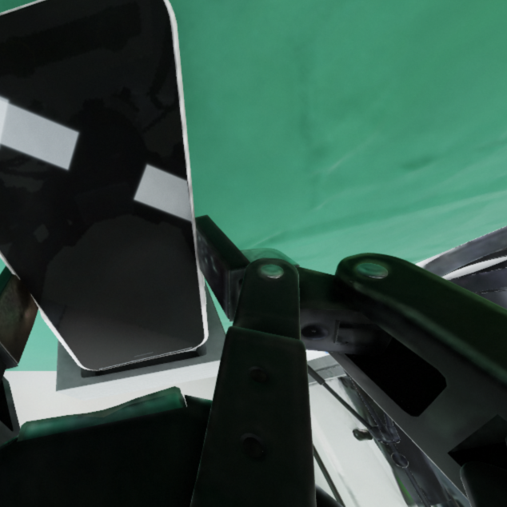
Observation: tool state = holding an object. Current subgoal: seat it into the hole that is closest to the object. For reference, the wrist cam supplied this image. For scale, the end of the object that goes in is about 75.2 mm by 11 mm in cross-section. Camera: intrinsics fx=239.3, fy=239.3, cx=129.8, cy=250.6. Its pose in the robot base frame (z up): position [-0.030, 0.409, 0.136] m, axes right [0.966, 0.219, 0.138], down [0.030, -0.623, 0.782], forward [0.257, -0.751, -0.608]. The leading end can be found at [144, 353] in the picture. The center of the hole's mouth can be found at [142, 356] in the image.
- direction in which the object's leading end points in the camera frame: [0.24, 0.78, 0.58]

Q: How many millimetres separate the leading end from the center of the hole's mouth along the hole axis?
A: Hard to tell from nearly end-on: roughly 1 to 18 mm. A side view would settle it.
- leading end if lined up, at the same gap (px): [141, 354]
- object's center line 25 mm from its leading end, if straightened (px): [140, 341]
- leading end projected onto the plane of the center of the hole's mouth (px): [145, 355]

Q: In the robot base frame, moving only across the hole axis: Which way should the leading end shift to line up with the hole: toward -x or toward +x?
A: -x

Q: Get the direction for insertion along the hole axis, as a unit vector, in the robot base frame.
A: [0.36, -0.93, 0.00]

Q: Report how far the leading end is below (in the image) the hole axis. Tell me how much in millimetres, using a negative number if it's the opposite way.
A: -1

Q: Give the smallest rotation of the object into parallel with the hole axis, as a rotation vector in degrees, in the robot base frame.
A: [15, 6, -3]

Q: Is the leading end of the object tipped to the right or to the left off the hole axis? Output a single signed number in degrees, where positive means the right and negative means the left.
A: 6

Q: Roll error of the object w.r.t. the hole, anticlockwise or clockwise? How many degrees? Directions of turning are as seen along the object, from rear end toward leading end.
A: 1° anticlockwise

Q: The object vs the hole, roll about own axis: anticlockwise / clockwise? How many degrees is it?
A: 1° anticlockwise

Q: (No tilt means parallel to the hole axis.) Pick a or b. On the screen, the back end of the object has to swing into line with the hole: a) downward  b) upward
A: a

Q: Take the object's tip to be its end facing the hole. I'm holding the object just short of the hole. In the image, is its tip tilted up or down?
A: Down

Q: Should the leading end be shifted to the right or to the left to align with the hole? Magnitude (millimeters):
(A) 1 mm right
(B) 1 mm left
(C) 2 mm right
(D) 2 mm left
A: D
